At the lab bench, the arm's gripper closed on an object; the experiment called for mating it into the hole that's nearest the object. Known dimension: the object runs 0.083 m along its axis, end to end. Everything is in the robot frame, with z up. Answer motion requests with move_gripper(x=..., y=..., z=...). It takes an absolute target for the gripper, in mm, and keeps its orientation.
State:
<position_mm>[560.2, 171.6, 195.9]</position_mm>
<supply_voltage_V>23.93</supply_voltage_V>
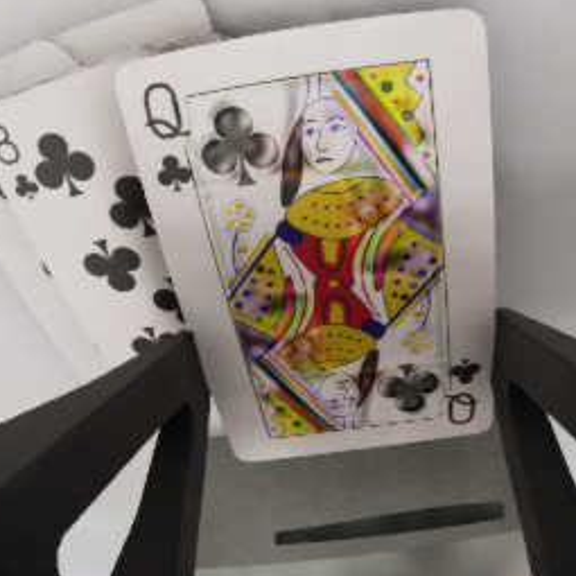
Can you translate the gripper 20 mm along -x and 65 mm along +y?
move_gripper(x=540.2, y=236.6, z=195.9)

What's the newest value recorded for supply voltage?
23.93 V
